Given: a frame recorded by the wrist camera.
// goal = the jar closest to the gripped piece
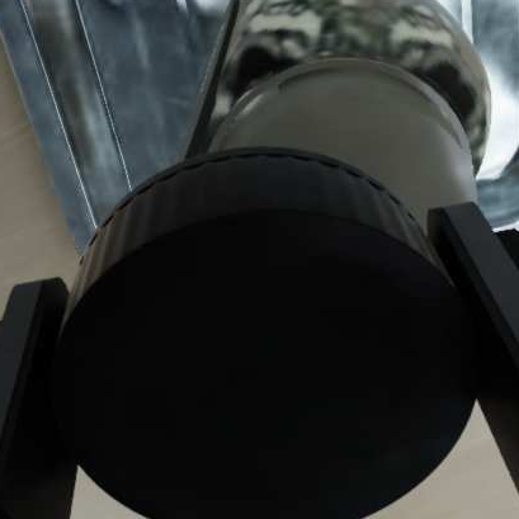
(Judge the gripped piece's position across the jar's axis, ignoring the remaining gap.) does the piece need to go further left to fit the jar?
no
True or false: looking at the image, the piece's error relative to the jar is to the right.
False
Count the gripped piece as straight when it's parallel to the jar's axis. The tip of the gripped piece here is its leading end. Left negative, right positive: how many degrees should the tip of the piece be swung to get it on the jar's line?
3°
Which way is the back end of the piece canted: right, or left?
It's canted right.
